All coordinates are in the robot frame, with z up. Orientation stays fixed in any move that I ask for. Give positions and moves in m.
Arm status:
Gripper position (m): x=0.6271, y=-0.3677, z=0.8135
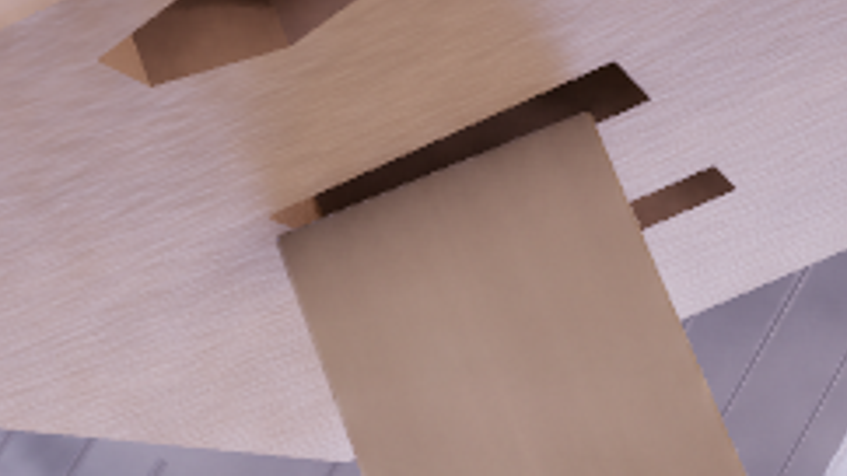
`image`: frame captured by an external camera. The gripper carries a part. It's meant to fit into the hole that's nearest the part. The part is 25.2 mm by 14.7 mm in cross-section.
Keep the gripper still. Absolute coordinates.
x=0.6271, y=-0.3677, z=0.8135
